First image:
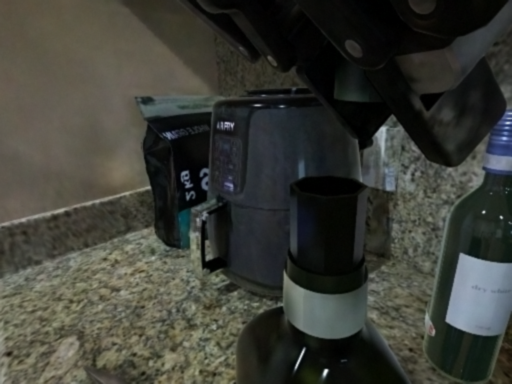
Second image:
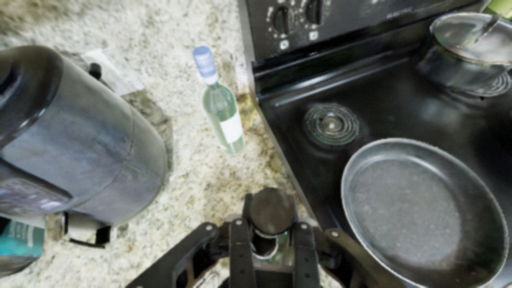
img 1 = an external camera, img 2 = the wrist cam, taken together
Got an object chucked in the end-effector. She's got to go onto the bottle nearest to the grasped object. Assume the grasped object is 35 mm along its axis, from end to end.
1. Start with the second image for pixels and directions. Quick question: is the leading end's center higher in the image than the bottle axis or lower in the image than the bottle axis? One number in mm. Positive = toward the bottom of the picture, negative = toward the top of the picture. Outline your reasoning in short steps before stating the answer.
Leading end at (269, 217), bottle at (261, 239)
Gap along the axis ≈ 27.4 mm
Pushed straight on, it lands at (269, 222)
Its miss has a component of 17.2 px toward the top of the picture
Scale that way ≈ 1.18 px/mm
Offset = 17.2 / 1.18 = 14.6 mm
So: -14.6
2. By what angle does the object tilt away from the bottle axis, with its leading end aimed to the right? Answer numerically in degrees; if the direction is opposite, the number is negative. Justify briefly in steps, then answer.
Leading end at (269, 217)
30 mm back along its center line: (271, 211)
If it were straight, that would be at (269, 210)
The difference has a component of 2.6 px to the right
At about 1.47 px/mm, that's 2.6 / 1.47 = 1.8 mm
Its tail end leans asin(1.8 / 30) = 3° that way, so its leading end points to the left
So: -3
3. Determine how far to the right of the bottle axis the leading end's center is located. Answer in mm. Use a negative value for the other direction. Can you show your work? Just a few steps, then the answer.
Leading end at (269, 217), bottle at (261, 239)
Gap along the axis ≈ 27.4 mm
Pushed straight on, it lands at (269, 222)
Its miss has a component of 8.1 px to the right
Scale that way ≈ 1.09 px/mm
Offset = 8.1 / 1.09 = 7.4 mm
So: 7.4
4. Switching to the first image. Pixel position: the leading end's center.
(387, 96)
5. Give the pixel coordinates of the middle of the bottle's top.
(327, 185)
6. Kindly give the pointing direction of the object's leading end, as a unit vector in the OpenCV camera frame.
[0.04, 0.92, 0.38]
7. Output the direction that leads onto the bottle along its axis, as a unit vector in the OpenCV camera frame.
[0.05, 0.94, 0.33]
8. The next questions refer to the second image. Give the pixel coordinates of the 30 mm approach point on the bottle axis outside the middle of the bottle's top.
(260, 236)
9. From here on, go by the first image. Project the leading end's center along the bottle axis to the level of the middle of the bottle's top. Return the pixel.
(378, 184)
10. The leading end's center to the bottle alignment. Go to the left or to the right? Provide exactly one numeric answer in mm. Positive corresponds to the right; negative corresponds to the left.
-16.0
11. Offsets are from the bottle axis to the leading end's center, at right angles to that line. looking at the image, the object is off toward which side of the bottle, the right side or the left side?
the right side
